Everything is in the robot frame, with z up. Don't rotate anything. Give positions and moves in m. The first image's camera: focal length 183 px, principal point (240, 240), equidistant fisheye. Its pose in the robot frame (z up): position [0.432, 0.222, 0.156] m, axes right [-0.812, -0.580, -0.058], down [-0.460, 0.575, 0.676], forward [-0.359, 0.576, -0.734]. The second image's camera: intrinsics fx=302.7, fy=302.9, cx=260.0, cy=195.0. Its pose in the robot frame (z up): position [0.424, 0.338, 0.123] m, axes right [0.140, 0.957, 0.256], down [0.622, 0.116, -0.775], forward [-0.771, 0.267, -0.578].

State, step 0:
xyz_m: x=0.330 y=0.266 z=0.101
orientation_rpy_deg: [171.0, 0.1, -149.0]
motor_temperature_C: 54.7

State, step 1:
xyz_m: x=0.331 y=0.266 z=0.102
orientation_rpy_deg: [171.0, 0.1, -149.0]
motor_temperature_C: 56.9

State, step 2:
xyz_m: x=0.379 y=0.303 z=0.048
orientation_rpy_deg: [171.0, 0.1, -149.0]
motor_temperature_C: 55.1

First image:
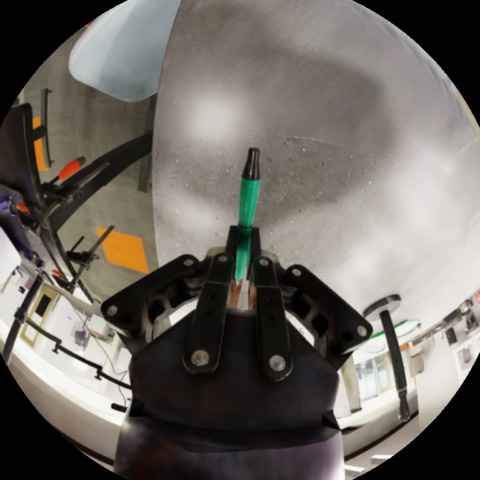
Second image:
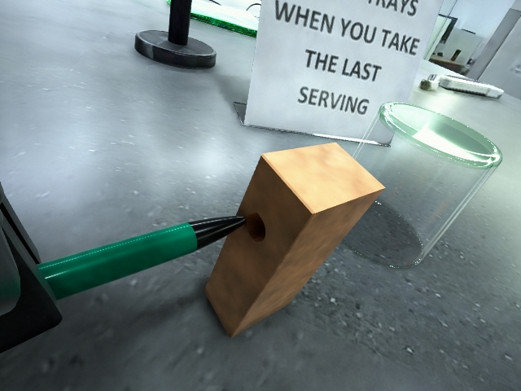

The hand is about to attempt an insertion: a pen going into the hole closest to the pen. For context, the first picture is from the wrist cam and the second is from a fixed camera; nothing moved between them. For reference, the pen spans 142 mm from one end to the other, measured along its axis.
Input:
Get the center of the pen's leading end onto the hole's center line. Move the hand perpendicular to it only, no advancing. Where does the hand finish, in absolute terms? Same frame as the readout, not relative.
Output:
x=0.385 y=0.306 z=0.051
